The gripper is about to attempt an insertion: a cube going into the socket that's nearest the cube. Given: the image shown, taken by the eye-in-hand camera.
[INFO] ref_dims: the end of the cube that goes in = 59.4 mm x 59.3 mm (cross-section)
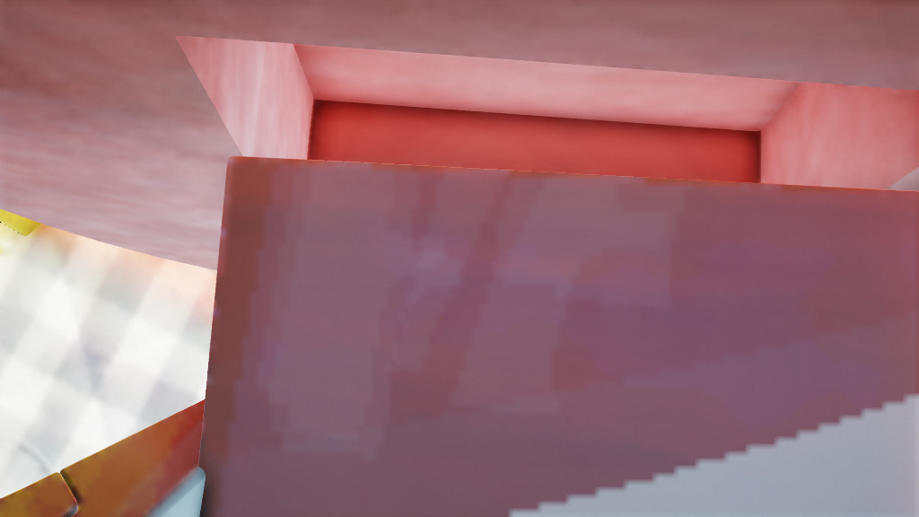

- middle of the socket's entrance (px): (551, 190)
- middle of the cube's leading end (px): (544, 242)
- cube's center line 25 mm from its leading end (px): (536, 468)
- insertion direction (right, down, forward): [0.07, -0.97, 0.22]
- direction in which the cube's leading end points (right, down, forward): [0.05, -0.98, 0.18]
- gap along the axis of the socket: 1.8 mm
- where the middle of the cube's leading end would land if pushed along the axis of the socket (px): (544, 226)
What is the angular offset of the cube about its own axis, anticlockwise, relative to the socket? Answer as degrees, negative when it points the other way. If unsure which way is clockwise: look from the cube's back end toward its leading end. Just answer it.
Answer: 0
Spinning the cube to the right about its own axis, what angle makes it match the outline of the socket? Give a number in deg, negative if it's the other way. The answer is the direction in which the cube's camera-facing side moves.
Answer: 0
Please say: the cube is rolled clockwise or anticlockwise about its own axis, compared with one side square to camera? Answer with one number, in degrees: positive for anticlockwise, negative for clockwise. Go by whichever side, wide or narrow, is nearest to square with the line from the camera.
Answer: -5
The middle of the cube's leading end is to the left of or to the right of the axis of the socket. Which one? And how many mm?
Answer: left, 0.5 mm
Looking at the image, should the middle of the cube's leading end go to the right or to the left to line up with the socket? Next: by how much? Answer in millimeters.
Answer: right, 0.5 mm
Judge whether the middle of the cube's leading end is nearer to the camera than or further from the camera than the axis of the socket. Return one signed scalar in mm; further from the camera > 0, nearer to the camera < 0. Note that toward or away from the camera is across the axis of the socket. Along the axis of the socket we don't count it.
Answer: 13.8
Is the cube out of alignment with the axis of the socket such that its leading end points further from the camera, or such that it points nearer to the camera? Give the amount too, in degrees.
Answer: nearer, 3°
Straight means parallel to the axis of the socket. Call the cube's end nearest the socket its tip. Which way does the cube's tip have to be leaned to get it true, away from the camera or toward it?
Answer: Away
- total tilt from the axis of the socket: 3°
